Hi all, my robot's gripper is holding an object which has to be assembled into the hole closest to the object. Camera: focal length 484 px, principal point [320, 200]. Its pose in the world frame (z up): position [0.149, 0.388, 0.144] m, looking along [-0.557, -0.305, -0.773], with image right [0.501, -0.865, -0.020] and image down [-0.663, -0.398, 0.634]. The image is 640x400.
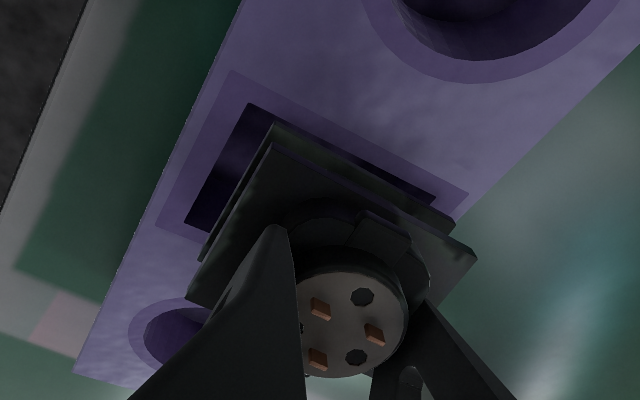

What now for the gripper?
Swing the object's tail end 3.6 deg left and 13.8 deg away from the camera, pivoting on its leading end. Move the object 5.3 mm left and 1.4 mm towards the camera. Then slide it straight in.
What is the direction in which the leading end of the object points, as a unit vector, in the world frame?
[-0.24, -0.06, -0.97]
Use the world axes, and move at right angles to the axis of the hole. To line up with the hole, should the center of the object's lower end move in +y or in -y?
+y
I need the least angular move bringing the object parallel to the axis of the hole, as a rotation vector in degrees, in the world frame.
[3, -14, 0]
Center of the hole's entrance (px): [306, 210]
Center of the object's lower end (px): [325, 235]
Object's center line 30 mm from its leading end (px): [334, 309]
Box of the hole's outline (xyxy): [183, 101, 437, 289]
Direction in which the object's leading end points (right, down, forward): [-0.05, -0.43, 0.90]
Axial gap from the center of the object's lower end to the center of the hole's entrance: 8.0 mm
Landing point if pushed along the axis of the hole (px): [325, 215]
